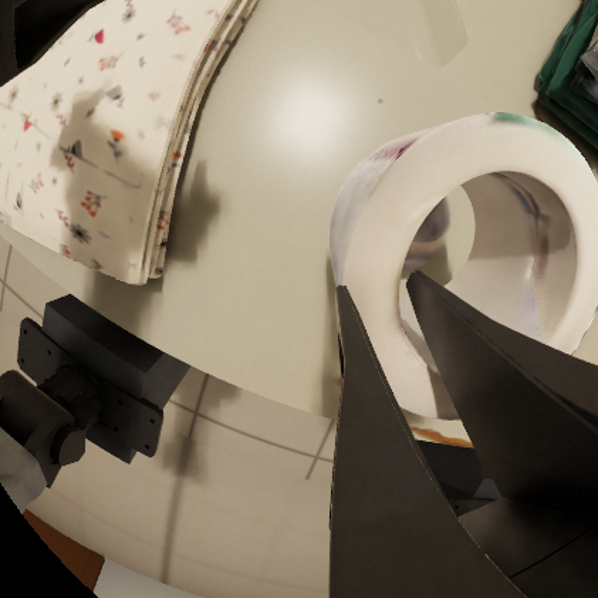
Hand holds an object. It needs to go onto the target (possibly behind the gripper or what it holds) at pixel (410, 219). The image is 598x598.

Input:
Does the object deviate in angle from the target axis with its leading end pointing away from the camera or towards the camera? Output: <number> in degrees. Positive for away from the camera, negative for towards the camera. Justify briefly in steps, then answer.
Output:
Leading end at [420, 233]
50 mm back along its center line: [451, 252]
If it were straight, that would be at [450, 240]
The difference has a component of 3.0 px away from the camera
At about 1.9 px/mm, that's 3.0 / 1.9 = 1.6 mm
Its rear end leans asin(1.6 / 50) = 2° that way, so its leading end points towards the camera
=> -2

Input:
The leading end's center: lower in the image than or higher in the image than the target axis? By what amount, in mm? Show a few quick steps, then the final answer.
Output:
Leading end at [420, 233], target at [410, 219]
Gap along the axis ≈ 46.7 mm
Pushed straight on, it lands at [401, 229]
Its miss has a component of 12.1 px down in the image
Scale that way ≈ 1.36 px/mm
Offset = 12.1 / 1.36 = 8.9 mm
=> 8.9 mm lower

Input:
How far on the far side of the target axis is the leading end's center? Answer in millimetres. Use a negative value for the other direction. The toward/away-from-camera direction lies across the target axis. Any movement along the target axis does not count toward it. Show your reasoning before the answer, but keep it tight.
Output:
Leading end at [420, 233], target at [410, 219]
Gap along the axis ≈ 46.7 mm
Pushed straight on, it lands at [401, 229]
Its miss has a component of 7.1 px towards the camera
Scale that way ≈ 1.31 px/mm
Offset = 7.1 / 1.31 = 5.4 mm
=> -5.4
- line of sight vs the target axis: 16°
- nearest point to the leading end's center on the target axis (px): [430, 220]
